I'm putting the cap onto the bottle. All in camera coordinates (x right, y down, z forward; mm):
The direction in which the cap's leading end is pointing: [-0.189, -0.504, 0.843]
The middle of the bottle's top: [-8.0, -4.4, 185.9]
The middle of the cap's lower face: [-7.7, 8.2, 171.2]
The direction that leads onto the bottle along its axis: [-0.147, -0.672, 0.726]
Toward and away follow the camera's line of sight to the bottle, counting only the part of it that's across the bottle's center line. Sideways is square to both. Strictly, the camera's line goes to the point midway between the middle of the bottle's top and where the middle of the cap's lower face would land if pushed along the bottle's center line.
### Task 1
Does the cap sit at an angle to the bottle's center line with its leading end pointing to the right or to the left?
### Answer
left

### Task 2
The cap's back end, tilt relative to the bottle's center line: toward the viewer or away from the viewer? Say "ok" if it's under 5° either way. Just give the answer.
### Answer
toward

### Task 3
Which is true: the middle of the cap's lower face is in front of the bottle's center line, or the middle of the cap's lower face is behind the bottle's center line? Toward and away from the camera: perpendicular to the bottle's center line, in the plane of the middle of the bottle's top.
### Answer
in front

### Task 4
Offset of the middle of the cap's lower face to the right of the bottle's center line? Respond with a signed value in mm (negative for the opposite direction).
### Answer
-2.5
